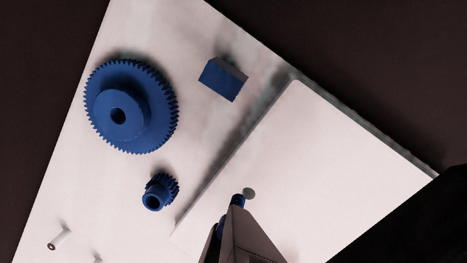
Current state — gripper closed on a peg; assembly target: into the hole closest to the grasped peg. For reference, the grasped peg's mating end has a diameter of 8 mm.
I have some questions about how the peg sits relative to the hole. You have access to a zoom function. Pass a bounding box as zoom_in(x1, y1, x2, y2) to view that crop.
zoom_in(200, 140, 300, 240)
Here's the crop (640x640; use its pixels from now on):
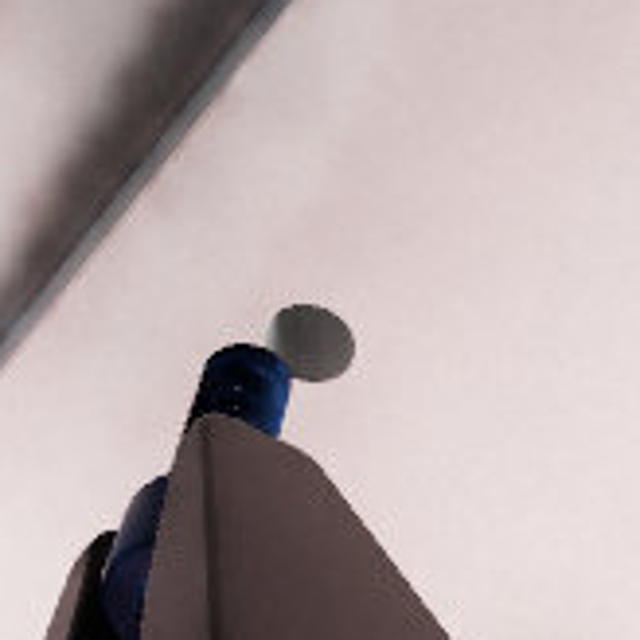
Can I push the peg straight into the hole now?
Not yet. Shift the peg 4.7 mm right and 6.6 mm away from the camera. Then slide it straight in.
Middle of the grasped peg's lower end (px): [247, 378]
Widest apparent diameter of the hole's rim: 91 px
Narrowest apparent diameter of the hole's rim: 74 px
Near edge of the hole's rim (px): [319, 307]
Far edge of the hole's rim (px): [299, 380]
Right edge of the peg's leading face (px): [291, 391]
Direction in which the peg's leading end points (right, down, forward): [0.19, -0.37, 0.91]
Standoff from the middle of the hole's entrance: 16.7 mm
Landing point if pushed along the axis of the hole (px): [277, 276]
